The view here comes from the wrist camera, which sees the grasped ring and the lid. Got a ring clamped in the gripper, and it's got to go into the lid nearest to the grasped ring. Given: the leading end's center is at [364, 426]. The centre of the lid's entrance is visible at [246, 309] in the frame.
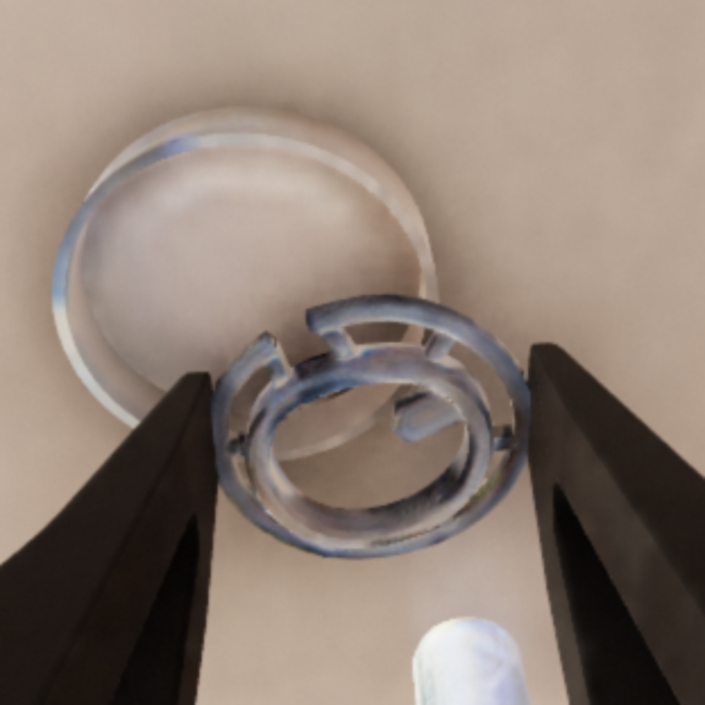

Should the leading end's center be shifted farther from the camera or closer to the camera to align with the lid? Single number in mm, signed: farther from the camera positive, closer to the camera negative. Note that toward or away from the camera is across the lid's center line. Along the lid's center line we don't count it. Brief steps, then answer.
Leading end at [364, 426], lid at [246, 309]
Gap along the axis ≈ 8.6 mm
Pushed straight in, it lands at [363, 379]
Its miss has a component of 61.9 px farther from the camera
Scale that way ≈ 6.69 px/mm
Offset = 61.9 / 6.69 = 9.3 mm
So: -9.3

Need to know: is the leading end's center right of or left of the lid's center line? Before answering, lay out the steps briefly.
Leading end at [364, 426], lid at [246, 309]
Gap along the axis ≈ 8.6 mm
Pushed straight in, it lands at [363, 379]
Its miss has a component of 122.2 px right
Scale that way ≈ 7.99 px/mm
Offset = 122.2 / 7.99 = 15.3 mm
So: Right

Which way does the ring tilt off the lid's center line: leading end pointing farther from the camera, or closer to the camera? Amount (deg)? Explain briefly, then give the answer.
If it were straight, the ring would be seen about 41° from end-on
It's seen about 45° from end-on
Its back end leans 45 - 41 = 4° farther from the camera, so its leading end points closer to the camera
So: 4° closer

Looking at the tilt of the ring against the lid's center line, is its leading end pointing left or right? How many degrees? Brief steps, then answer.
Leading end at [364, 426]
10 mm back along its center line: [366, 496]
If it were straight, that would be at [365, 491]
The difference has a component of 1.3 px right
At about 9.2 px/mm, that's 1.3 / 9.2 = 0.1 mm
Its back end leans asin(0.1 / 10) = 1° that way, so its leading end points left
So: 1° left
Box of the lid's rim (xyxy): [65, 145, 426, 454]
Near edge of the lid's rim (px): [253, 144]
